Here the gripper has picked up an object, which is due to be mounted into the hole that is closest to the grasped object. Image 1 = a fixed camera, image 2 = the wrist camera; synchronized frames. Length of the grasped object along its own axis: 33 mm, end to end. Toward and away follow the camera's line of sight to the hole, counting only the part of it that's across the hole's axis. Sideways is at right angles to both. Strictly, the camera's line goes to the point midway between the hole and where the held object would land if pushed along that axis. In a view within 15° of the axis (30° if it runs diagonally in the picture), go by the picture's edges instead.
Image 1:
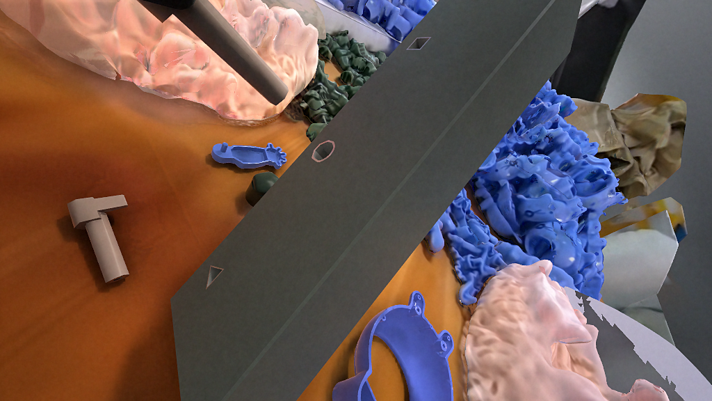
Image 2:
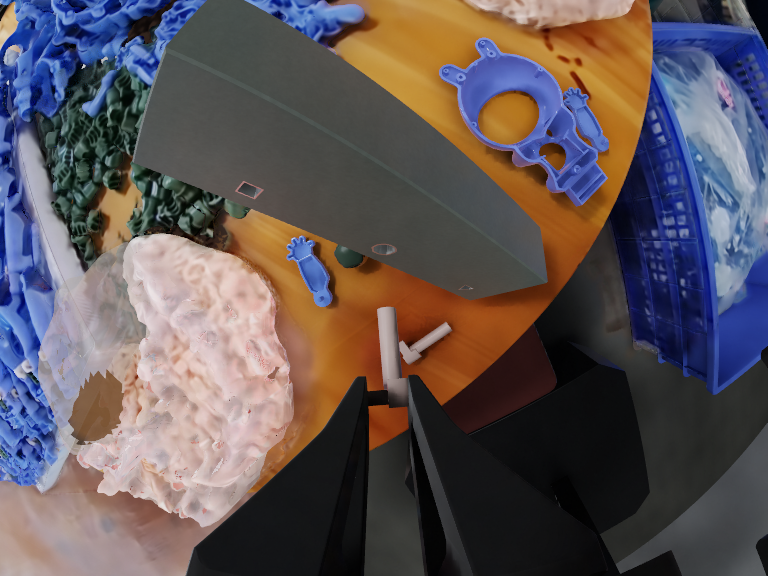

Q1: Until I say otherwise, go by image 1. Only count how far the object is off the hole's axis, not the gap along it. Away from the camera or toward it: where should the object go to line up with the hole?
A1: Away from it
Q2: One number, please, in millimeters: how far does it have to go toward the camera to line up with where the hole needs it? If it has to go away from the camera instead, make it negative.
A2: -3 mm
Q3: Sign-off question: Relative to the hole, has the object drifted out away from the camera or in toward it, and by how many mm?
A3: In toward the camera, 3 mm
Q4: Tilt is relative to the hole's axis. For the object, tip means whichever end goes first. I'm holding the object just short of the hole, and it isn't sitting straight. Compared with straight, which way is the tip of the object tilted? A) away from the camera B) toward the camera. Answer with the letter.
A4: A
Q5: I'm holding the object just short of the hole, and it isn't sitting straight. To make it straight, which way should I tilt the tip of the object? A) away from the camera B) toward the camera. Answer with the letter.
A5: B
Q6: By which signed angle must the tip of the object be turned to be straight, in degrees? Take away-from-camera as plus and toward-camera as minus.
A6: -5.7°
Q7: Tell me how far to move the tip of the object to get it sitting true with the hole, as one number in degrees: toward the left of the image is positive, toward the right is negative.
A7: 4.7°
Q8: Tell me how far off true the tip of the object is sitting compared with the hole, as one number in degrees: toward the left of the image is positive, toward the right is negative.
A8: -4.7°
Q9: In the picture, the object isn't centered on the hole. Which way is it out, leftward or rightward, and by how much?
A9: Rightward, 1 mm
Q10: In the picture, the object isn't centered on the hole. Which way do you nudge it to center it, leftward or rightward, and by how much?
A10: Leftward, 1 mm
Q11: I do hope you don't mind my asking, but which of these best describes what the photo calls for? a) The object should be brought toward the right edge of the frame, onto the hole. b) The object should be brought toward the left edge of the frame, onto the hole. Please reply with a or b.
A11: b
